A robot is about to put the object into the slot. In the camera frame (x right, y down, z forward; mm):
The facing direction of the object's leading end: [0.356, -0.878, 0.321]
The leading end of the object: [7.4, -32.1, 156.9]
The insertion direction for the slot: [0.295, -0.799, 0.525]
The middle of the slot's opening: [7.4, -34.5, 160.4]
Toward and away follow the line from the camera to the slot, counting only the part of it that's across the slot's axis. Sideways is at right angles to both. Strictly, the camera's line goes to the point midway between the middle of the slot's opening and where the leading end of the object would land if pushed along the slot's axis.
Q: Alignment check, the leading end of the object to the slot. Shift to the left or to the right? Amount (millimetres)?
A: 1 mm left

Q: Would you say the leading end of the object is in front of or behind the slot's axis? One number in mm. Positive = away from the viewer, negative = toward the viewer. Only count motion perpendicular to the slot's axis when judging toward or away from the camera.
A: -2

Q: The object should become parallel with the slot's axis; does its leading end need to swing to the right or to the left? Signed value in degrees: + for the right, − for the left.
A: -1

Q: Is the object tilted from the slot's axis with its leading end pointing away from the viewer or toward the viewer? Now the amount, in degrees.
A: 13 deg toward
